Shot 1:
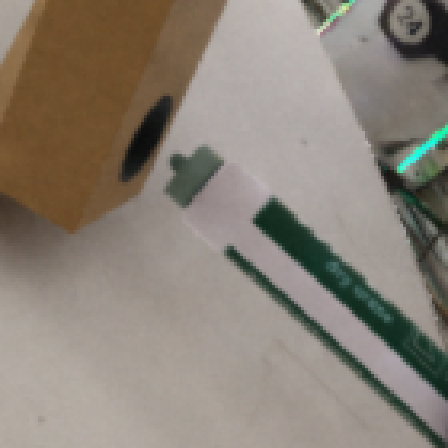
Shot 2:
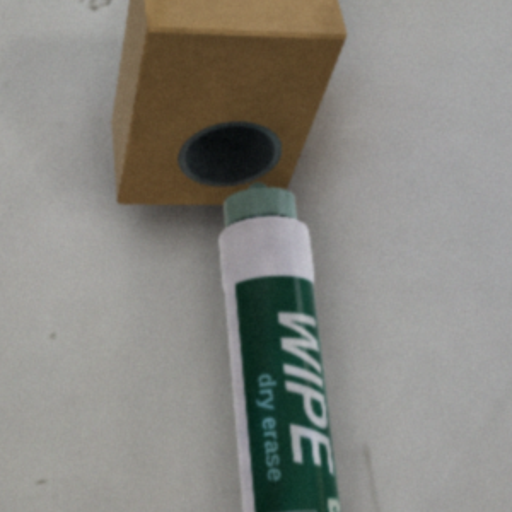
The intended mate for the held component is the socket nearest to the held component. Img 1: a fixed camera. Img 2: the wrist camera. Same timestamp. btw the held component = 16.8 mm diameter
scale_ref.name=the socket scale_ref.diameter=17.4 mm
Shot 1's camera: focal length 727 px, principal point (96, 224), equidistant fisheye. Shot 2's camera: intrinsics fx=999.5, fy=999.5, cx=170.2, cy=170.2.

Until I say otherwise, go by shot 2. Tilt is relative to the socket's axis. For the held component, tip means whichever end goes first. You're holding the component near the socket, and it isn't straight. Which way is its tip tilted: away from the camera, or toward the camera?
toward

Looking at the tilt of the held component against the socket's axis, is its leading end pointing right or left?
right

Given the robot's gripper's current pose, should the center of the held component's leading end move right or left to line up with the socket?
left

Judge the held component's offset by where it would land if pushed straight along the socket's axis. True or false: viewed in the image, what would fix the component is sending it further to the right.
False

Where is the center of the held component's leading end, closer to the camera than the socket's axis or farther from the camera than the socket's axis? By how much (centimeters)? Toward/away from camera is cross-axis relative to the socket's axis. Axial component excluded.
farther, 0.37 cm

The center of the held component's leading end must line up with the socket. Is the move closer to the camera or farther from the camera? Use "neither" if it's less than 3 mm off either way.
closer
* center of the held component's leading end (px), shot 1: (170, 156)
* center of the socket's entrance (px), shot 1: (146, 139)
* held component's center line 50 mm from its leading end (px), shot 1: (350, 316)
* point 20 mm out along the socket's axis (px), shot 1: (233, 187)
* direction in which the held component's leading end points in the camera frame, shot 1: [-0.73, -0.66, 0.16]
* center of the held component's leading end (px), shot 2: (257, 182)
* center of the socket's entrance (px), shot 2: (229, 155)
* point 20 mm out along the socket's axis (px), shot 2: (243, 242)
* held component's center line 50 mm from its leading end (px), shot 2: (284, 450)
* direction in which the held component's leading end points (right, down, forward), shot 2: [-0.06, -0.91, 0.42]
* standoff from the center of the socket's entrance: 0.47 cm
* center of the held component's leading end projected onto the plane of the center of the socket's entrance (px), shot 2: (253, 163)
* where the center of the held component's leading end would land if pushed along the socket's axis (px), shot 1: (151, 145)

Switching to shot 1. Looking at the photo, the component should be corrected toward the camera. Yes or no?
Yes

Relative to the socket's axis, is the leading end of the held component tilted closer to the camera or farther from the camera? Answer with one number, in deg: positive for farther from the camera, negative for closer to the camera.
-4.0

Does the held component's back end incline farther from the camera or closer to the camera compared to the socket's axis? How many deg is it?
farther, 4.0°
